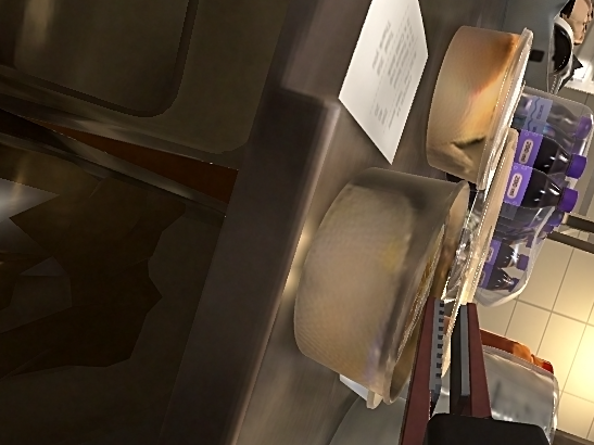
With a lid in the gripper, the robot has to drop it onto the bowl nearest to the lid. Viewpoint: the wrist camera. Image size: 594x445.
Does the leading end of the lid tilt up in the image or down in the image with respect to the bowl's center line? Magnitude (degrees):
1° down

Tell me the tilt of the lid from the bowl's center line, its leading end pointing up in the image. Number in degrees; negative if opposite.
-1

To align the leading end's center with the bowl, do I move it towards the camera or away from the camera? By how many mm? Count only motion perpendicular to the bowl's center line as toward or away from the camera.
Can't tell exactly from this view: probably between 2 mm away and 26 mm away. A closer look or another angle would help.

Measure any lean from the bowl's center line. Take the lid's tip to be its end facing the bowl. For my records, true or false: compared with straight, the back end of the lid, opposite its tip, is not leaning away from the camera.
True

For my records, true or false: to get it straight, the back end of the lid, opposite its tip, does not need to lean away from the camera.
False

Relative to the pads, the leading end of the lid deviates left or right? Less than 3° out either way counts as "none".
Left

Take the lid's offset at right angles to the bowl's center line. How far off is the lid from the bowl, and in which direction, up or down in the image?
30 mm up

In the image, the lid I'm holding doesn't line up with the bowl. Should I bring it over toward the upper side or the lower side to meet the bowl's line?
lower
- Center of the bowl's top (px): [434, 291]
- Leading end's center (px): [471, 253]
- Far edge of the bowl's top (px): [444, 288]
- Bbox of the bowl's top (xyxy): [387, 181, 470, 404]
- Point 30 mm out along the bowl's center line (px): [478, 306]
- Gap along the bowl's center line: 15 mm
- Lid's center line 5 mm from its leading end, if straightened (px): [479, 256]
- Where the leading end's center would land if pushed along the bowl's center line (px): [447, 245]
